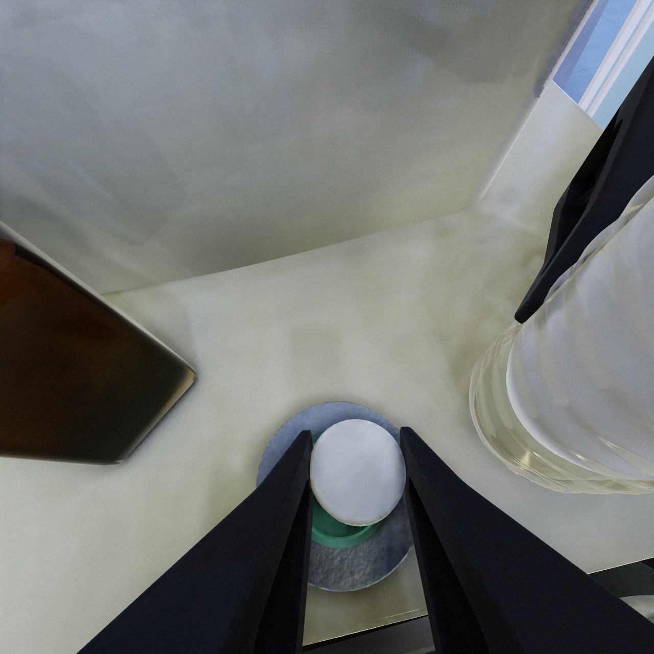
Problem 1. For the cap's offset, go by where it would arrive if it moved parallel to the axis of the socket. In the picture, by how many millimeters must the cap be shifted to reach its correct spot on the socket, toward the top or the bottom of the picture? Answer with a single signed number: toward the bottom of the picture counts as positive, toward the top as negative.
+3 mm
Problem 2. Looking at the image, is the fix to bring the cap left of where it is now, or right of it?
The fix is to bring it left.
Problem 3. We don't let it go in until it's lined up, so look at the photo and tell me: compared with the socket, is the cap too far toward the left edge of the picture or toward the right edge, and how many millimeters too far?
Toward the right edge, 7 mm
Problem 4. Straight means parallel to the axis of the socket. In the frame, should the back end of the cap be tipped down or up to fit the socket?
down
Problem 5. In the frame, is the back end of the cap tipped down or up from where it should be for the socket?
up
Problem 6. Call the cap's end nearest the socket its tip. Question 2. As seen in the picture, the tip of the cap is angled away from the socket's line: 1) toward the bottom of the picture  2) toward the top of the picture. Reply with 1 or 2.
1
